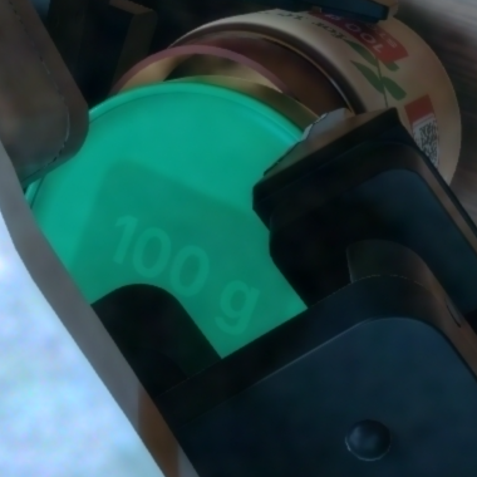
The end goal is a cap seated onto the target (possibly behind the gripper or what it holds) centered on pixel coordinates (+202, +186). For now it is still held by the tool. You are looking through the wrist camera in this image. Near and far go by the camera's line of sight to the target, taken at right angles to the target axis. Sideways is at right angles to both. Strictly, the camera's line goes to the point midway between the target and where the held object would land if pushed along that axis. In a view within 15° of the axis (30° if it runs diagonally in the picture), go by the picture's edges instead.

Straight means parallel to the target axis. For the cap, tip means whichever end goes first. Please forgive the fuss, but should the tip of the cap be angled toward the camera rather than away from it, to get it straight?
Yes

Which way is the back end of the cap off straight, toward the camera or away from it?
Toward the camera, by 15°.

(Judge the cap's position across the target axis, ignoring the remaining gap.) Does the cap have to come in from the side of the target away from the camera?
No

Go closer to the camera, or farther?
Farther.

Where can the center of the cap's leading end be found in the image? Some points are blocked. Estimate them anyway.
[211, 248]

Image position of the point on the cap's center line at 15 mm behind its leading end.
[189, 263]

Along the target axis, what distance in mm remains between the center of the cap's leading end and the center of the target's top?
10.0 mm

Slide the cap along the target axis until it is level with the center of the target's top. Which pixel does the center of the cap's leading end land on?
[234, 234]

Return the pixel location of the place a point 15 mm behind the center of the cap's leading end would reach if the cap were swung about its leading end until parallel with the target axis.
[172, 272]

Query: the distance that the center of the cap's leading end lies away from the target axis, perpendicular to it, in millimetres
11.6 mm
